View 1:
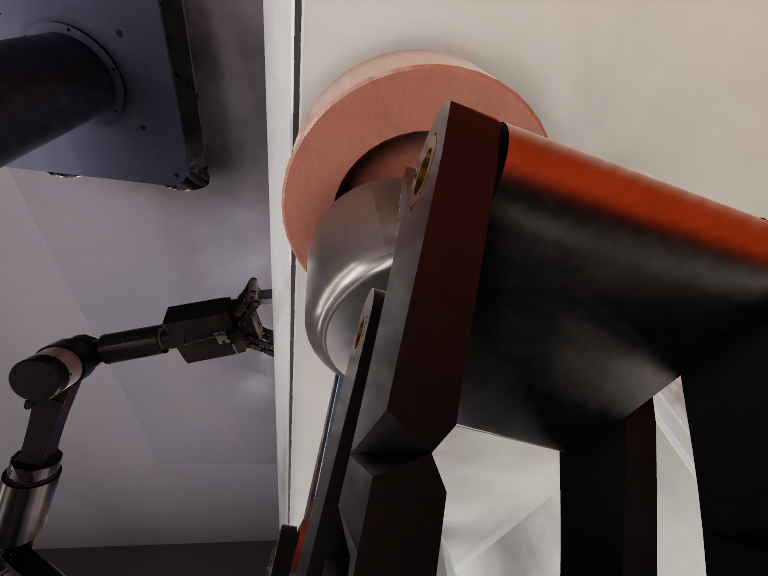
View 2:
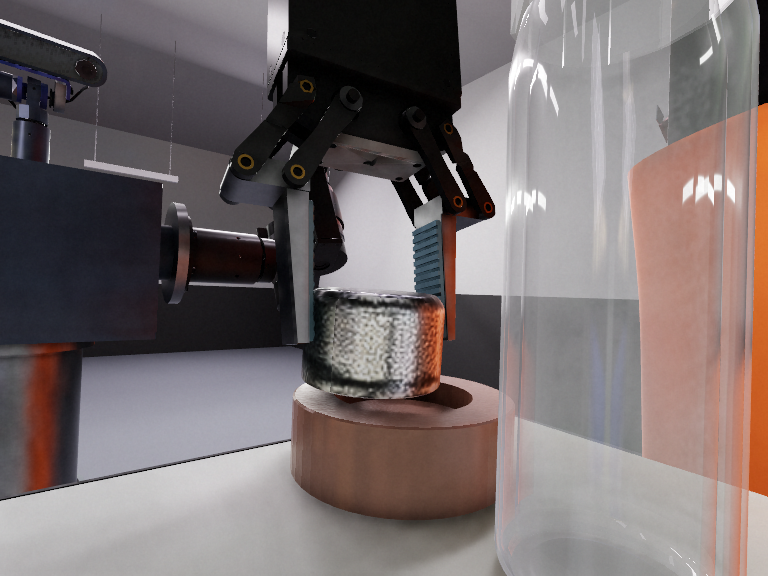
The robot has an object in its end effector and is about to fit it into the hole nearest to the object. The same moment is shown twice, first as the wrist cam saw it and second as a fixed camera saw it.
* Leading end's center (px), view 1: (393,256)
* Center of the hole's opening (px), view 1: (419,220)
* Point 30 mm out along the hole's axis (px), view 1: (433,269)
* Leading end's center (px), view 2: (370,378)
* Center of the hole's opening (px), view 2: (402,392)
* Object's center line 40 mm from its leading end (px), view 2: (376,293)
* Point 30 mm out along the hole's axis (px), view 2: (404,328)
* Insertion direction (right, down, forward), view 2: [-0.04, 1.00, -0.01]
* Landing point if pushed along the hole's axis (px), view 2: (370,391)
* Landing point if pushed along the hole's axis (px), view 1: (392,247)

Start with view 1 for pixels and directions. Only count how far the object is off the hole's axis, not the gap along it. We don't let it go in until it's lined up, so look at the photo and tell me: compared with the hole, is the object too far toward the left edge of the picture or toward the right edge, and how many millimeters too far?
Toward the left edge, 12 mm

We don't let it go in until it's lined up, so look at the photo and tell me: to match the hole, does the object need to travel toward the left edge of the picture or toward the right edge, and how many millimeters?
Toward the right edge, 12 mm

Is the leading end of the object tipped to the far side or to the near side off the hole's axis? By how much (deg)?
Near side, 1°

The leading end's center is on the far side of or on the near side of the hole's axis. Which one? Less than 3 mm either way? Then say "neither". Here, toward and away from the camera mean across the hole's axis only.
Far side

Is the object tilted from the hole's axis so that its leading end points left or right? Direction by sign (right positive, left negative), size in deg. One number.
-3

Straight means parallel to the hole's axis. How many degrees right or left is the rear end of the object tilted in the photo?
3° right.

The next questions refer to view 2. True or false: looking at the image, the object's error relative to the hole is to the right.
False

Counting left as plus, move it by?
-15 mm

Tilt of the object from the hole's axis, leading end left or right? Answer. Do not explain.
Left

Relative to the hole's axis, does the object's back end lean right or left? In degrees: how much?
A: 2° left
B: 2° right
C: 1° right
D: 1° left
B
